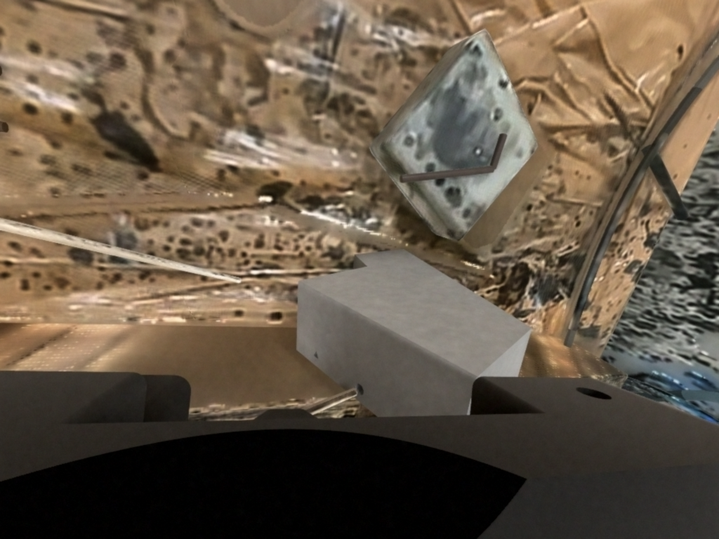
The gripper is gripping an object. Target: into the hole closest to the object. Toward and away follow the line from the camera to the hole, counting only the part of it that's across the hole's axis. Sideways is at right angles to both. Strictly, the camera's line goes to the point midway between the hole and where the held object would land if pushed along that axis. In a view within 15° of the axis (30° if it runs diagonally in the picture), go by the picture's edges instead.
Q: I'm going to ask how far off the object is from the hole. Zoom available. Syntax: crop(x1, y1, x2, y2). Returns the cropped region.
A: crop(300, 340, 400, 440)
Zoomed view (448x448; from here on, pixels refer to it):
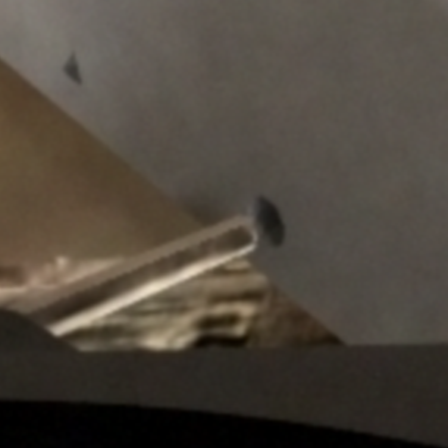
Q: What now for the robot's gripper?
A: Swing the object's rear end 7 degrees down in the image and 9 degrees towards the camera, pivoting on its leading end. Then slide it straight in.
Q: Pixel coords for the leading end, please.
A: [251, 229]
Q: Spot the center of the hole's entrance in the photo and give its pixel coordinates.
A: [266, 222]
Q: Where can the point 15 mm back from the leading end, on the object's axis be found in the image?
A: [111, 288]
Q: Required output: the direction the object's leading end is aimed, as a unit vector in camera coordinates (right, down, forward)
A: [0.84, -0.14, 0.53]
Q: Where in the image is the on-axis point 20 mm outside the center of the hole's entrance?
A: [101, 320]
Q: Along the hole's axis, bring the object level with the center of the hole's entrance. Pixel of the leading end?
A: [263, 222]
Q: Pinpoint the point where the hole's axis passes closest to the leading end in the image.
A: [254, 229]
